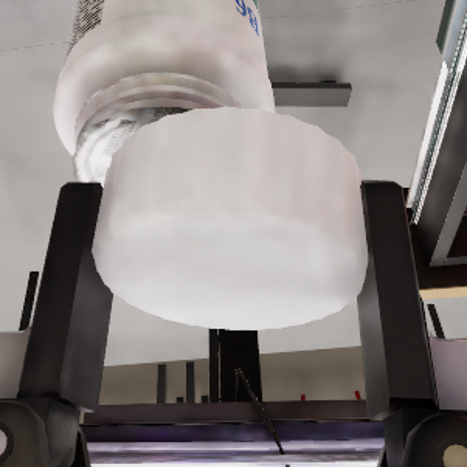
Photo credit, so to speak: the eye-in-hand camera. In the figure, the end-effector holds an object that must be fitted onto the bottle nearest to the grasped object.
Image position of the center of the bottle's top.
[164, 173]
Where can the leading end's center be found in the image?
[234, 194]
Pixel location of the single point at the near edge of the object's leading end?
[240, 105]
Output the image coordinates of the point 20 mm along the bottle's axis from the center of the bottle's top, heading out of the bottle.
[161, 249]
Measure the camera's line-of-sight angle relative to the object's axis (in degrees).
55
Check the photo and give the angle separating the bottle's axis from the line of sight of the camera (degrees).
50
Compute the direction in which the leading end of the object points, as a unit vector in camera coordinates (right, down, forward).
[0.06, -0.81, 0.58]
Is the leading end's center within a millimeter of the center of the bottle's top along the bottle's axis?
no
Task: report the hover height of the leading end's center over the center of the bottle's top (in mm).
11.8
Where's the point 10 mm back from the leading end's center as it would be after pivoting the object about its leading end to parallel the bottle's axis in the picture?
[236, 235]
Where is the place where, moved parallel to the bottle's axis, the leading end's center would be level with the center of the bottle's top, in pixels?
[231, 151]
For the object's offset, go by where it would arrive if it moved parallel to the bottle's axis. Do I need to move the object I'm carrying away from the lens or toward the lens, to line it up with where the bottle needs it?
I need to move it away from the lens.
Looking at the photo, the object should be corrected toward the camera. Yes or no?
No
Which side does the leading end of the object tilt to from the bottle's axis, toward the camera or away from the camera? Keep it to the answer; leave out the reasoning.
toward
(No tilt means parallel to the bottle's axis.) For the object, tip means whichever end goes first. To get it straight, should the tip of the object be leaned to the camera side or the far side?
Lean it 3° to the far side.
